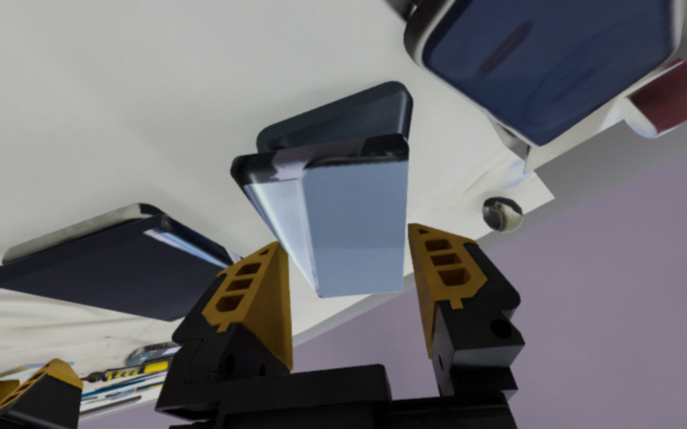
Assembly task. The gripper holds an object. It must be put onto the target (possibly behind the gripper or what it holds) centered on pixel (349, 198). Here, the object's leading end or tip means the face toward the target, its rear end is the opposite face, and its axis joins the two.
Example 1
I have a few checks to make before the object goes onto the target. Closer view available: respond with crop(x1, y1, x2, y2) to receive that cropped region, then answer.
crop(80, 0, 500, 420)
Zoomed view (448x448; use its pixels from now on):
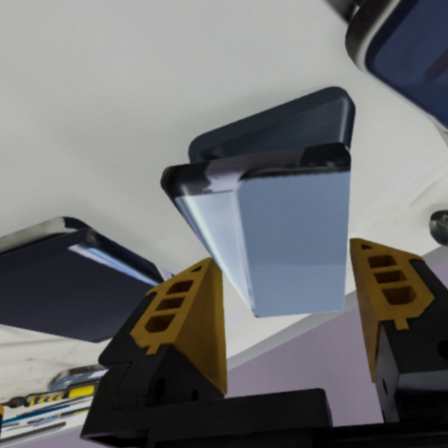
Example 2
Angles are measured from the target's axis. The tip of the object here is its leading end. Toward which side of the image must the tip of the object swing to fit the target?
Left
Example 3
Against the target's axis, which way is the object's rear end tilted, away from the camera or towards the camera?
towards
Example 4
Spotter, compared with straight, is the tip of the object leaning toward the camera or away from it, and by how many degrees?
Away from the camera, 12.8°
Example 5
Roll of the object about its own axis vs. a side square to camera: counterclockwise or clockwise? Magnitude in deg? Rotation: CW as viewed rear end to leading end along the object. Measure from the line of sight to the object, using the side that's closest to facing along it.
6.9° counterclockwise
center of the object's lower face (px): (279, 252)
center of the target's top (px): (287, 211)
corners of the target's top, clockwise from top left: (180, 153), (360, 94), (338, 238), (250, 269)
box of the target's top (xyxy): [180, 94, 360, 269]
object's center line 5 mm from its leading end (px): (279, 260)
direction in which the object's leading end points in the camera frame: [-0.05, -0.78, 0.62]
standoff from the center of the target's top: 22.8 mm
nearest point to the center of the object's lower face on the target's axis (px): (300, 245)
